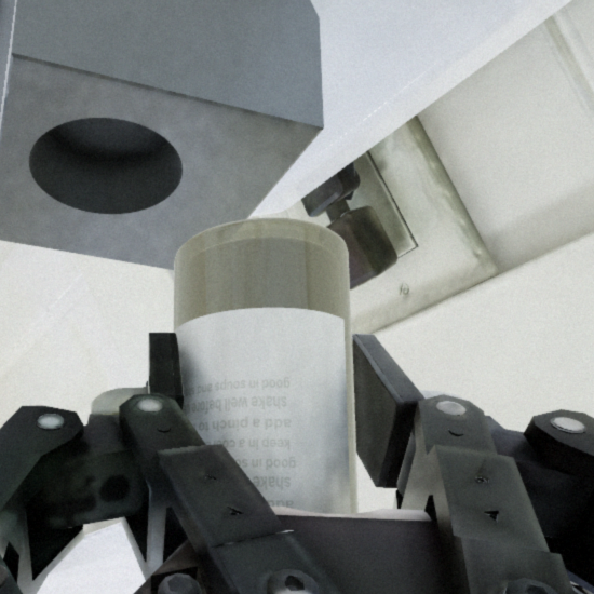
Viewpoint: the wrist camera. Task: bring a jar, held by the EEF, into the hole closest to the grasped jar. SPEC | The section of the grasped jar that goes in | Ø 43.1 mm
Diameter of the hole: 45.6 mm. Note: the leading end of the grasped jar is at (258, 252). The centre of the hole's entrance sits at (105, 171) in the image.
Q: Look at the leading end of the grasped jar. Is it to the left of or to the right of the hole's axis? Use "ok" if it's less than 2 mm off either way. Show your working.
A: Leading end at (258, 252), hole at (105, 171)
Gap along the axis ≈ 35.9 mm
Pushed straight in, it lands at (257, 133)
Its miss has a component of 150.4 px right
Scale that way ≈ 3.53 px/mm
Offset = 150.4 / 3.53 = 42.6 mm
Answer: Right
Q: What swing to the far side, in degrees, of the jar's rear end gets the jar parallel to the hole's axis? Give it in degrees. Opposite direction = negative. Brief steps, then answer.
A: If it were straight, the jar would be seen about 61° from end-on
It's seen about 67° from end-on
Its rear end leans 67 - 61 = 6° to the far side, so its leading end points to the near side
Answer: -6
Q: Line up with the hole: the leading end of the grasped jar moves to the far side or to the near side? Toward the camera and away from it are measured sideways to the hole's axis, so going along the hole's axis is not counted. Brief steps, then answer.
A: Leading end at (258, 252), hole at (105, 171)
Gap along the axis ≈ 35.9 mm
Pushed straight in, it lands at (257, 133)
Its miss has a component of 36.9 px to the near side
Scale that way ≈ 2.28 px/mm
Offset = 36.9 / 2.28 = 16.2 mm
Answer: Far side
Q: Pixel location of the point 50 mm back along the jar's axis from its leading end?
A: (261, 447)
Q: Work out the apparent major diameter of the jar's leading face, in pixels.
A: 171 px
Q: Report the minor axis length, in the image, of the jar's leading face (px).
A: 68 px
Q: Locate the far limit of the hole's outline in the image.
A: (111, 214)
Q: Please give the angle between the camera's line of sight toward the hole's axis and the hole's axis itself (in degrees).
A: 54 degrees
